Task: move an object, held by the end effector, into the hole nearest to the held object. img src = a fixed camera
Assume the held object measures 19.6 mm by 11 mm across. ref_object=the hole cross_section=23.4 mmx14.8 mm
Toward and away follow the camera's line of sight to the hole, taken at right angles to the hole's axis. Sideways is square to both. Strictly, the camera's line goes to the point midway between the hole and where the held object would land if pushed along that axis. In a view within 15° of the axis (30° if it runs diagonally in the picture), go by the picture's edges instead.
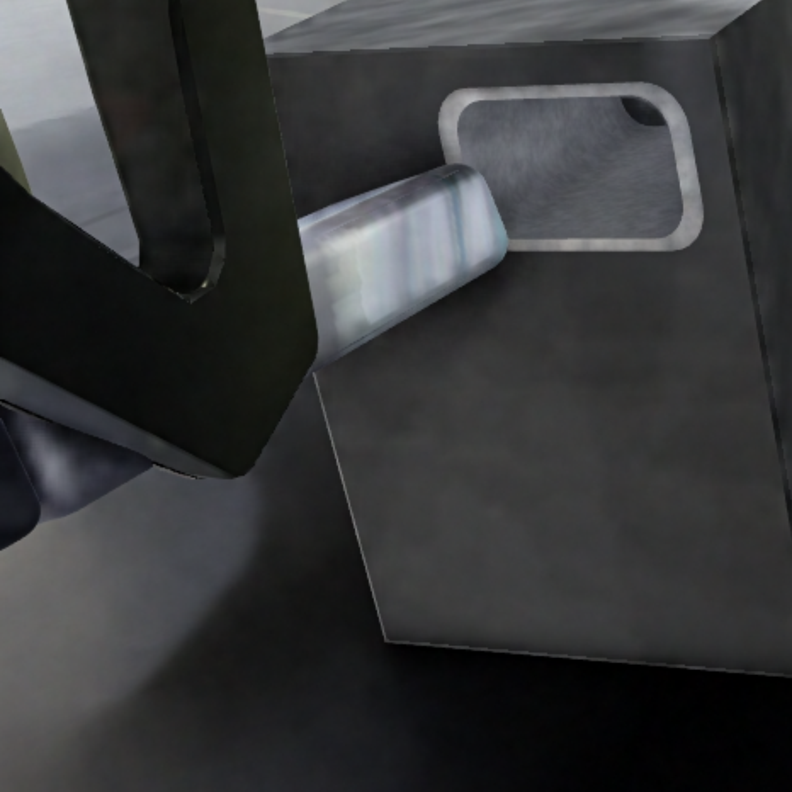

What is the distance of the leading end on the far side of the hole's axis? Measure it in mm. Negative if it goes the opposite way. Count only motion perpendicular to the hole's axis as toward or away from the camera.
+15.3
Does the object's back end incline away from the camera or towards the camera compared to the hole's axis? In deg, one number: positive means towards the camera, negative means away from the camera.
+3.4
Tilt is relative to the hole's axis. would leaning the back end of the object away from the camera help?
yes
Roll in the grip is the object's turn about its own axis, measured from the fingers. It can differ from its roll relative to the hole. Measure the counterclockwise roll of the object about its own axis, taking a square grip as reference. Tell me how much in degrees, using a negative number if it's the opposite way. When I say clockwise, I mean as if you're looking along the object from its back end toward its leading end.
+14.2
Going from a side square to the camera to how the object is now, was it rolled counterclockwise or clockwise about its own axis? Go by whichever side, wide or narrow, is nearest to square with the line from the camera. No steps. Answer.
clockwise
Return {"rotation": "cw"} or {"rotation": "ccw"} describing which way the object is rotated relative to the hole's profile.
{"rotation": "ccw"}
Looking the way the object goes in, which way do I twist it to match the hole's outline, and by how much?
Clockwise, 15.3°
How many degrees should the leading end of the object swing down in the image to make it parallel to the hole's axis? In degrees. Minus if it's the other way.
-5.2
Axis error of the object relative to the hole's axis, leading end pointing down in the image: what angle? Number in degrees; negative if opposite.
+5.2
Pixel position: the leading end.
[428, 227]
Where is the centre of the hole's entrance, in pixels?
[568, 169]
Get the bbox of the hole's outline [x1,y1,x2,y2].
[449, 94, 689, 239]
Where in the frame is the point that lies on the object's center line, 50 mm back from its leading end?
[62, 413]
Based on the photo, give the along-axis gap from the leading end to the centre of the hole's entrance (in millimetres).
3.6 mm
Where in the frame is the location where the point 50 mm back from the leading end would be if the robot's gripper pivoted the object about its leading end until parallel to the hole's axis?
[78, 479]
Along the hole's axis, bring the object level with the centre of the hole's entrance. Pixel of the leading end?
[446, 214]
